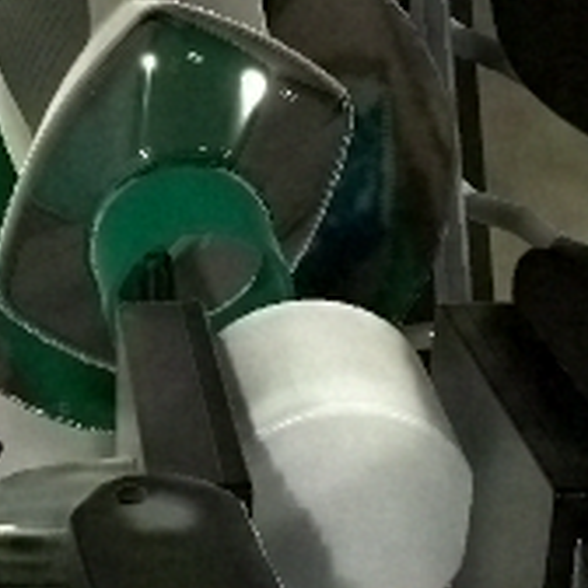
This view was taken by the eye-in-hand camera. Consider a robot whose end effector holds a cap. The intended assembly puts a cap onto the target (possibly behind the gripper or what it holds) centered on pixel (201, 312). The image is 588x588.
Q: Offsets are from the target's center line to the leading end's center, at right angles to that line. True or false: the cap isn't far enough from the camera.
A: True

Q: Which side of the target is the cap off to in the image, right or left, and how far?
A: Right, 6.3 mm
